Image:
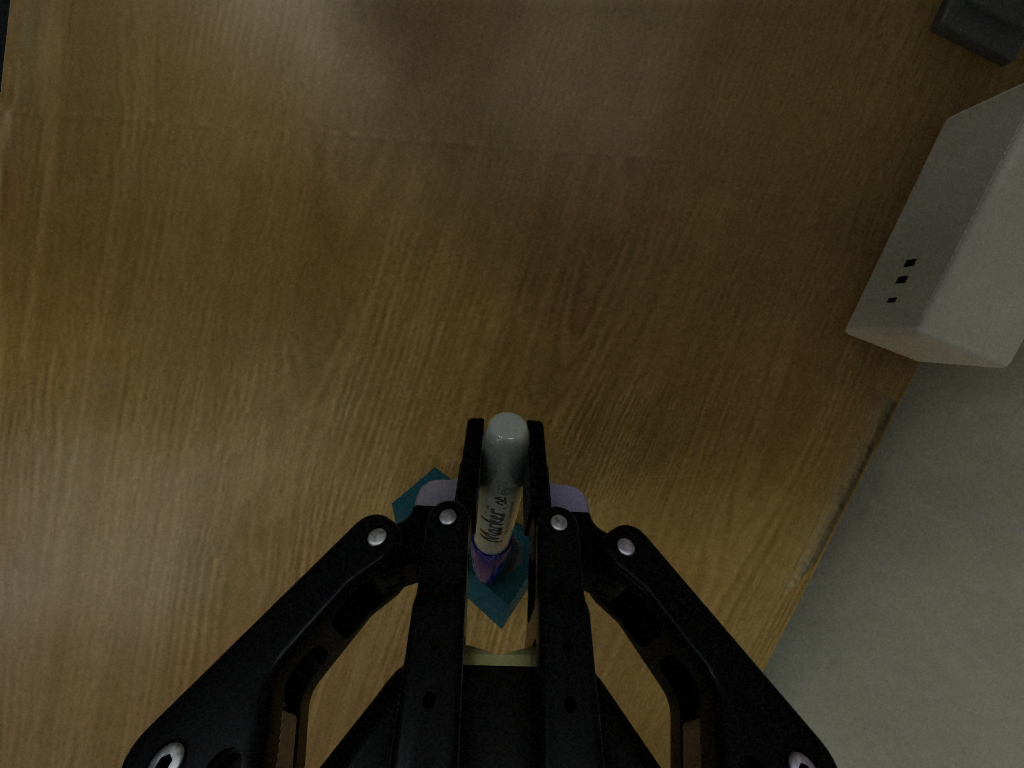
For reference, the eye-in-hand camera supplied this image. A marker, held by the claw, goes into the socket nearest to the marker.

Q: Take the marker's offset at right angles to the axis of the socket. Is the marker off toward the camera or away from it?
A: toward
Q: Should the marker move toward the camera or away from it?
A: away
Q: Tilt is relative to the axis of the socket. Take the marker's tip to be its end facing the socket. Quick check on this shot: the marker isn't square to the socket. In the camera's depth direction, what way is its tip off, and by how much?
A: Away from the camera, 2°
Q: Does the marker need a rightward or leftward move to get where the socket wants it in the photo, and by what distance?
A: Rightward, 5.4 mm
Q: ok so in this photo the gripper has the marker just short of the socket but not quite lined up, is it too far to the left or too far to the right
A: too far to the left
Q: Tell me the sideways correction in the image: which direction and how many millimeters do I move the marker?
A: Right, 5.4 mm
